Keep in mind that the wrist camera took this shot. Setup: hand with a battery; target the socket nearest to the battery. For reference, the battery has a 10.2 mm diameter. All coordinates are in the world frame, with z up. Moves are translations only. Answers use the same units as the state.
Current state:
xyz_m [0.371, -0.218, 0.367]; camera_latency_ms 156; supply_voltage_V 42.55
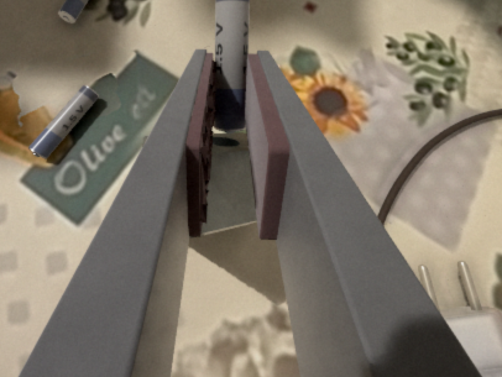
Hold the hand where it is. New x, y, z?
[0.371, -0.218, 0.367]
